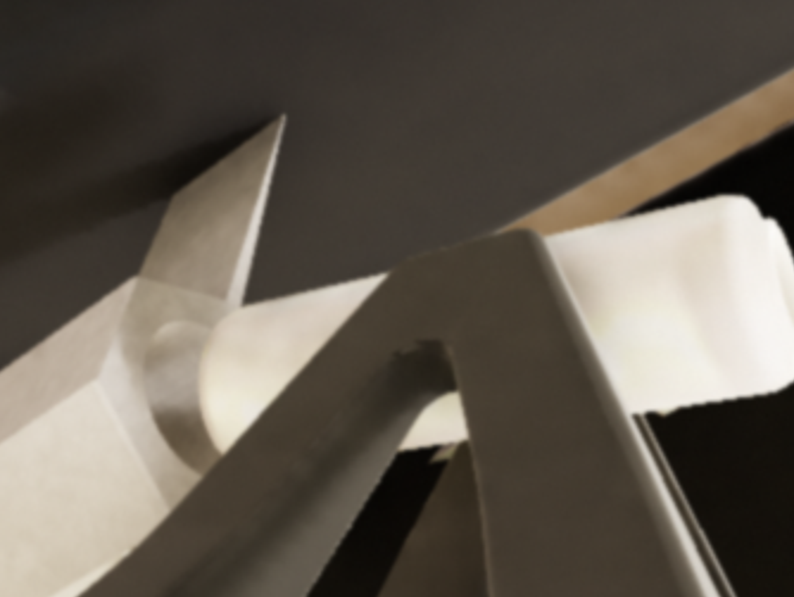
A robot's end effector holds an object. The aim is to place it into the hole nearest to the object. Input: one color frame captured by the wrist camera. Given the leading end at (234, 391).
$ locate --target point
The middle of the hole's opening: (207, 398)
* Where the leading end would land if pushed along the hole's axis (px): (184, 423)
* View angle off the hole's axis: 53°
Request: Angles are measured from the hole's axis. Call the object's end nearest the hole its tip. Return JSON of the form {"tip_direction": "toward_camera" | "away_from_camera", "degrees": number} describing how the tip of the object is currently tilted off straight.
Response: {"tip_direction": "away_from_camera", "degrees": 4}
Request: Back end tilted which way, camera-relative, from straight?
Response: Toward the camera.
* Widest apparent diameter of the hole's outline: 172 px
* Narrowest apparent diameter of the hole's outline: 109 px
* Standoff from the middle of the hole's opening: 7.4 mm
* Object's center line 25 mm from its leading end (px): (443, 350)
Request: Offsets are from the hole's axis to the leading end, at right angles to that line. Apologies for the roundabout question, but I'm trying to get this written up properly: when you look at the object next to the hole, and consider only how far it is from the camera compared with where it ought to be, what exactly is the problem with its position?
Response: It's too close to the camera
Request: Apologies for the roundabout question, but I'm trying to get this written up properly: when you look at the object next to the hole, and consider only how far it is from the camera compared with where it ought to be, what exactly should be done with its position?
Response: Move it farther from the camera
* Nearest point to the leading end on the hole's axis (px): (256, 366)
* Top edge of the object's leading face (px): (215, 322)
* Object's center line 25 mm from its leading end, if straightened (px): (418, 272)
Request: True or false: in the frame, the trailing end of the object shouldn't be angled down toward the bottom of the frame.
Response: True
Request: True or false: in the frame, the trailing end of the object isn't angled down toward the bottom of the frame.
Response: False
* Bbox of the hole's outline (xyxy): [143, 320, 266, 481]
